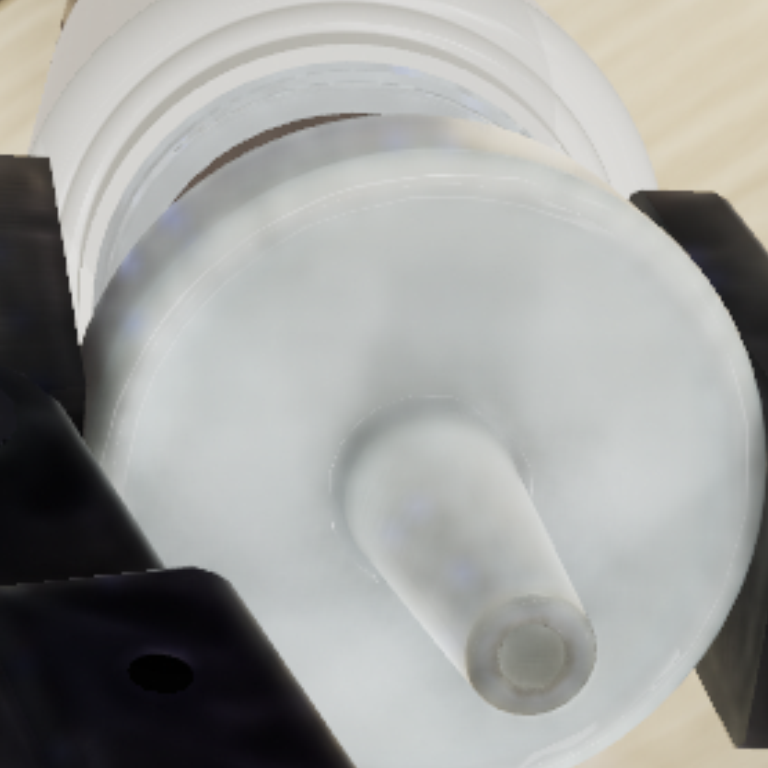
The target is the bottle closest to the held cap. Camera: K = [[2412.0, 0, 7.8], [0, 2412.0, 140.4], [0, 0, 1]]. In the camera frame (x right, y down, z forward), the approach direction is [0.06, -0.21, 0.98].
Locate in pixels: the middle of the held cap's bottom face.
(391, 433)
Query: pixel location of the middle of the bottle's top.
(350, 328)
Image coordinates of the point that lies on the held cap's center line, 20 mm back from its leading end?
(467, 551)
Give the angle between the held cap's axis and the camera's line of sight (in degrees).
22
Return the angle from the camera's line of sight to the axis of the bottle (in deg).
17
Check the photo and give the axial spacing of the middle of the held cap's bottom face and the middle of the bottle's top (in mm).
18
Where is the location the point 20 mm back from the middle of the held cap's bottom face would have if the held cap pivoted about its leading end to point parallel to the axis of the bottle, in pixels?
(426, 557)
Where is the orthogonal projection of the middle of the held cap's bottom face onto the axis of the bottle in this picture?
(373, 414)
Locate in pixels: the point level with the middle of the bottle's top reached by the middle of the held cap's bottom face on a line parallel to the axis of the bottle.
(366, 345)
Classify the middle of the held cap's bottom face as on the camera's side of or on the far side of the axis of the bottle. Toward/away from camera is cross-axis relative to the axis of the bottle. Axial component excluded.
far side
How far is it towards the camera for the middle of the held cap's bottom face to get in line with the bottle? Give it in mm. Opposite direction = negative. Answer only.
+1
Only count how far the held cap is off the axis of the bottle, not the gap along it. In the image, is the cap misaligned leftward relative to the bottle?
No
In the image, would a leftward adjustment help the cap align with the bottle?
Yes
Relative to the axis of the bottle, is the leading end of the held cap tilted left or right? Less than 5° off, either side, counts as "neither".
left
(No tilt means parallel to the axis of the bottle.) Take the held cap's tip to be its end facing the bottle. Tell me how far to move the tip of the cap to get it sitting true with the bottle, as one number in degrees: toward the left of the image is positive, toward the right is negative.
-6°
